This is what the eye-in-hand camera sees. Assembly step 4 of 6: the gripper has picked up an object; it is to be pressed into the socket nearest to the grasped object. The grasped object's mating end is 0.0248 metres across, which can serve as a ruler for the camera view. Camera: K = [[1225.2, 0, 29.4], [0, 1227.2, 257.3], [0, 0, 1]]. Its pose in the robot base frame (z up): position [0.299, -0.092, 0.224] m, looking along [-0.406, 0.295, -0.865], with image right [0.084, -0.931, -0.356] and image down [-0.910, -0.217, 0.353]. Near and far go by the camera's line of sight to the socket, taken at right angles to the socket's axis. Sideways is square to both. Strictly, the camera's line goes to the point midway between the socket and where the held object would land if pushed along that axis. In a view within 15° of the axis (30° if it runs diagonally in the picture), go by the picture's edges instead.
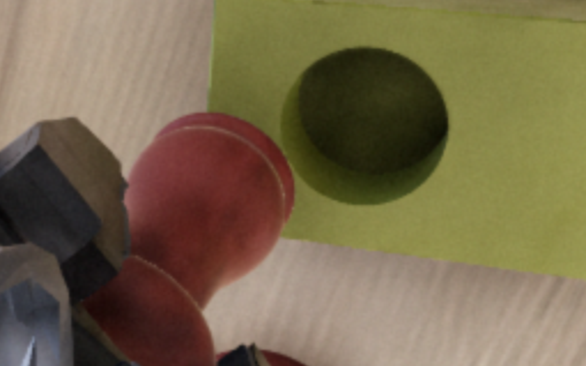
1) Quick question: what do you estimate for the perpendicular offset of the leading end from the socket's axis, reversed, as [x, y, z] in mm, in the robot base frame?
[7.6, -18.7, 0.0]

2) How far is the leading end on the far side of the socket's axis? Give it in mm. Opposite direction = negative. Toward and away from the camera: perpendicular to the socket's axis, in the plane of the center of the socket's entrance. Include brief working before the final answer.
Leading end at (219, 180), socket at (362, 128)
Gap along the axis ≈ 17.1 mm
Pushed straight in, it lands at (242, 150)
Its miss has a component of 79.6 px further from the camera
Scale that way ≈ 5.86 px/mm
Offset = 79.6 / 5.86 = 13.6 mm
So: 13.6

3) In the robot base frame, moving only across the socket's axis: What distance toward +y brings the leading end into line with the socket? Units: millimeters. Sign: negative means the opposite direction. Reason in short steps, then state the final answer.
Move to the right ≈ 14.9 mm, along [-0.34, -0.94, 0.00]
Move further from the camera ≈ -13.6 mm, along [-0.94, 0.34, 0.00]
y: 14.9 × -0.94 + -13.6 × 0.34 = -18.6 mm
So: -18.6

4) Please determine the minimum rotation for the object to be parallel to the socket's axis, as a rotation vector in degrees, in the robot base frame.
[4, 12, 0]

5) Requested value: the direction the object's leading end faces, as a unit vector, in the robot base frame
[0.21, -0.07, -0.98]

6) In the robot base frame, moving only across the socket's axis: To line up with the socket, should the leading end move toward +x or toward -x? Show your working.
Move to the right ≈ 14.9 mm, along [-0.34, -0.94, 0.00]
Move further from the camera ≈ -13.6 mm, along [-0.94, 0.34, 0.00]
x: 14.9 × -0.34 + -13.6 × -0.94 = 7.7 mm
So: +x

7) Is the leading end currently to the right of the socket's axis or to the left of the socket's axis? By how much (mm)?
left, 14.9 mm

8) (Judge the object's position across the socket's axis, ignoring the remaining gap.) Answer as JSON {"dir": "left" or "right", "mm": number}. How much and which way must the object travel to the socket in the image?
{"dir": "right", "mm": 14.9}

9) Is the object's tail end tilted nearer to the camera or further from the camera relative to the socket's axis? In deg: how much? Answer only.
further, 12°

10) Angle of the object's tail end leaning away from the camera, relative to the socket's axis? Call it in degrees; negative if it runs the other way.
12

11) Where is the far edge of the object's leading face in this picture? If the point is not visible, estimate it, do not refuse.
(188, 235)

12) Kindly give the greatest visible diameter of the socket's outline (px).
168 px

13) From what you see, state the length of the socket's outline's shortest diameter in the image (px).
158 px

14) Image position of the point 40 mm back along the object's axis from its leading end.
(125, 322)

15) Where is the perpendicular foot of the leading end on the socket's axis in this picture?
(348, 157)
